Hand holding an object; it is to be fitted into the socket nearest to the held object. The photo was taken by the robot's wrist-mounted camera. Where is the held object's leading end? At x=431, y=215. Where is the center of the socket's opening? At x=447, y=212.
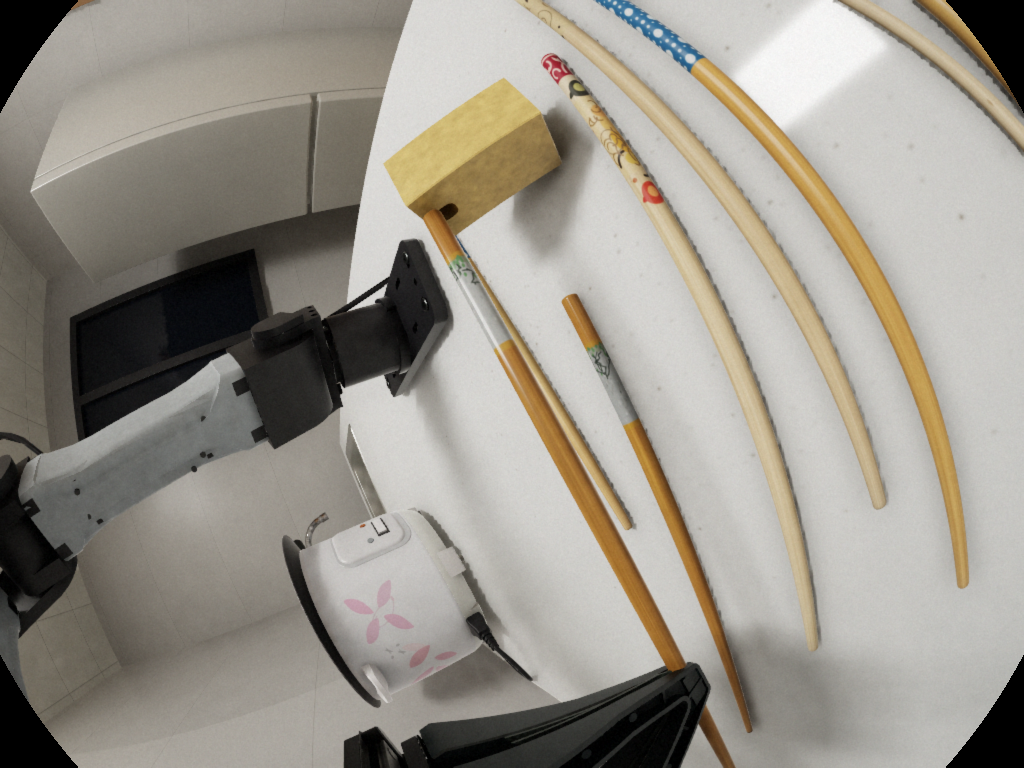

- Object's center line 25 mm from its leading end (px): x=460, y=266
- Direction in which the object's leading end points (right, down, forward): [-0.46, -0.86, 0.22]
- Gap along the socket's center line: 2.2 mm
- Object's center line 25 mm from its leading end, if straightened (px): x=460, y=266
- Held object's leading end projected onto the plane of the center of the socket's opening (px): x=429, y=211
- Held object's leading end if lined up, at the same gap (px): x=449, y=216
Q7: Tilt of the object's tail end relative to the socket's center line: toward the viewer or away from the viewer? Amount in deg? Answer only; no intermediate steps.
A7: 0.6 deg away
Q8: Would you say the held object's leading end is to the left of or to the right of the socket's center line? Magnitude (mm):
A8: 5.4 mm left
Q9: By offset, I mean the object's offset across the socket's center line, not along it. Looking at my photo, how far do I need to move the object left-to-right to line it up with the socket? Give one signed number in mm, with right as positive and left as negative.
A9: +5.4 mm
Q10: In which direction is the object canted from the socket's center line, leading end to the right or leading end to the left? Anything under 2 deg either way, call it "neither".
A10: neither
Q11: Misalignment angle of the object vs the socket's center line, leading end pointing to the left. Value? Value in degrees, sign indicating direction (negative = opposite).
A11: -0.4
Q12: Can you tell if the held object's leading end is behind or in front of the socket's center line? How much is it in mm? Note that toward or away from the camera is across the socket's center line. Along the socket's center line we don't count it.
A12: 5.5 mm in front
